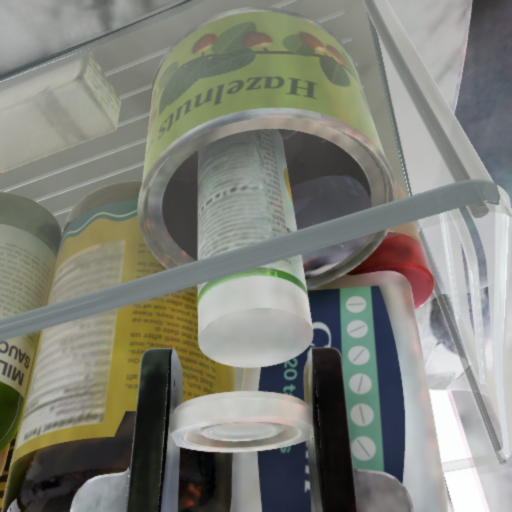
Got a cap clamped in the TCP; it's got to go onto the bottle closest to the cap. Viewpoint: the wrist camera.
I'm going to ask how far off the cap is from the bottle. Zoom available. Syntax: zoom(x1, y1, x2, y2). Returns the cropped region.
zoom(110, 260, 360, 510)
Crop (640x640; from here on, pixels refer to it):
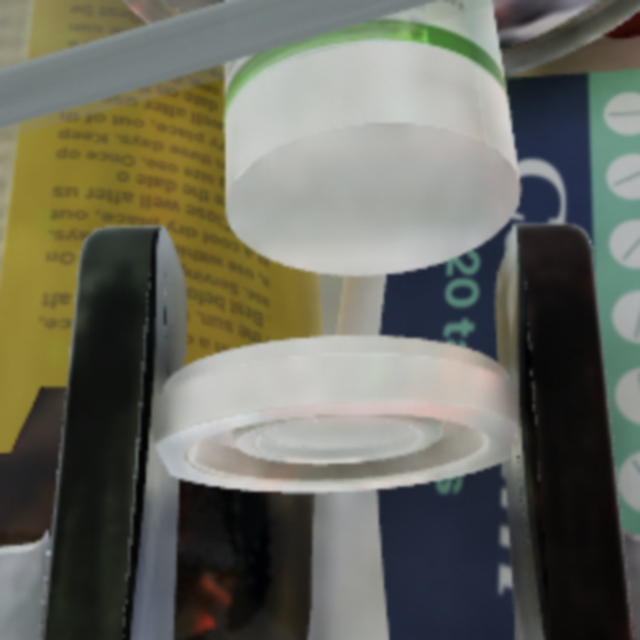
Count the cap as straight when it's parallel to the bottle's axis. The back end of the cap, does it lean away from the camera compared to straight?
Yes
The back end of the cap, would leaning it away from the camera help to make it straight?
No
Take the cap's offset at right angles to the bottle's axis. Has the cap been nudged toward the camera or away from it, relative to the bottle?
Away from it
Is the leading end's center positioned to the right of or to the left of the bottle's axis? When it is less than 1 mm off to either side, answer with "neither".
Left
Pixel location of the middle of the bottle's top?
(374,206)
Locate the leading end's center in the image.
(336,387)
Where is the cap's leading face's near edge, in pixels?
(329,333)
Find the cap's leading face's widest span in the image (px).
347
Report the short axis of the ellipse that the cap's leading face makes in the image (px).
96
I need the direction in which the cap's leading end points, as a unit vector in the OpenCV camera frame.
[-0.04, -0.85, 0.52]
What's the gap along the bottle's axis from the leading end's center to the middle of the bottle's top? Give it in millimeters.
17.3 mm
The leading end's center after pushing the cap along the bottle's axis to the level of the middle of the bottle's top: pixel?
(328,220)
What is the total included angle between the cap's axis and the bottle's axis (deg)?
8
